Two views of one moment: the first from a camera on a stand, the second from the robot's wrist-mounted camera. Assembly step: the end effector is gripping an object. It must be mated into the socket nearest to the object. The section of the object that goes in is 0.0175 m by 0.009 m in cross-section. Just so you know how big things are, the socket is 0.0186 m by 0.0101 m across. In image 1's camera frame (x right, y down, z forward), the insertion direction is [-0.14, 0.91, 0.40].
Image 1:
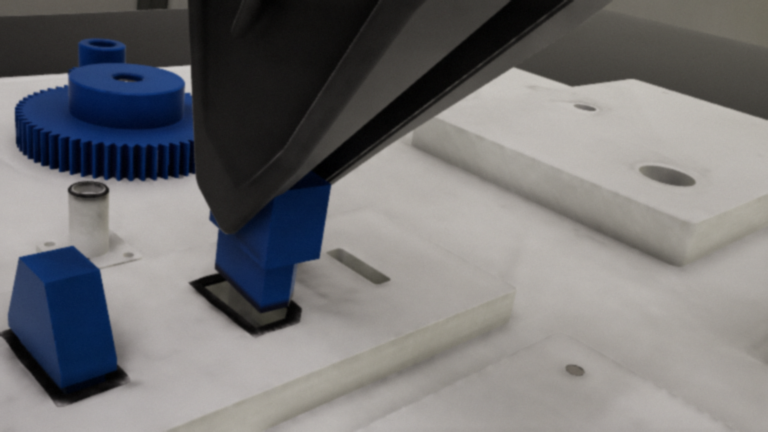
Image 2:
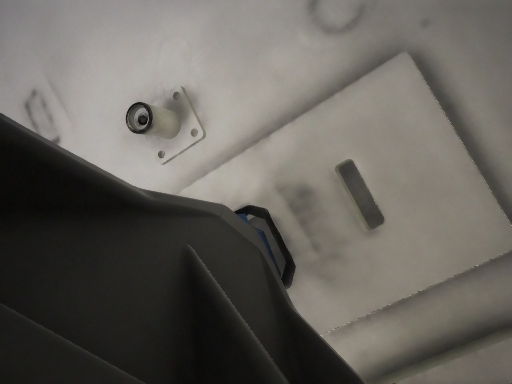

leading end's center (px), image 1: (257, 285)
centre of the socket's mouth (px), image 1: (249, 298)
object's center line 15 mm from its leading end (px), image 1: (266, 215)
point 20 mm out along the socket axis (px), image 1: (257, 205)
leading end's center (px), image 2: (256, 259)
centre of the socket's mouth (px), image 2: (259, 249)
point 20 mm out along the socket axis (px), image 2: (224, 258)
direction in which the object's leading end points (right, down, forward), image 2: [0.36, -0.01, 0.93]
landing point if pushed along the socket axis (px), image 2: (262, 257)
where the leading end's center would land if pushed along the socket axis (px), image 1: (255, 304)

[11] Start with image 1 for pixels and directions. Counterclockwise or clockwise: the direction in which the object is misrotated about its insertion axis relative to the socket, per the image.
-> clockwise

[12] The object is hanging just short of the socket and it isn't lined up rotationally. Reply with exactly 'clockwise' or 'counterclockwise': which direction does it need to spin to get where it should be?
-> counterclockwise

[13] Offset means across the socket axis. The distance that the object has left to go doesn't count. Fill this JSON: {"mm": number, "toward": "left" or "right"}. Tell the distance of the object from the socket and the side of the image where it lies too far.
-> {"mm": 1.3, "toward": "right"}

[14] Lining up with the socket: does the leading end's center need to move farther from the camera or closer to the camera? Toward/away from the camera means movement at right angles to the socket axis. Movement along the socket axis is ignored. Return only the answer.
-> farther

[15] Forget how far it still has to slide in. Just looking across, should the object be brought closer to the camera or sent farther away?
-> farther away

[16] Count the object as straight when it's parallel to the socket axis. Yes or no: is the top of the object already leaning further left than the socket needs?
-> no

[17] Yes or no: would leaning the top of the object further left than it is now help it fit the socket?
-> yes

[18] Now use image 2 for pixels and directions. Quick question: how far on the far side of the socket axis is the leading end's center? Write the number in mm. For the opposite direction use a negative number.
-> -0.4

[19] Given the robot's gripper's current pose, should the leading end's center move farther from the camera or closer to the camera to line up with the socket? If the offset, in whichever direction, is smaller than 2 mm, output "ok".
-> ok
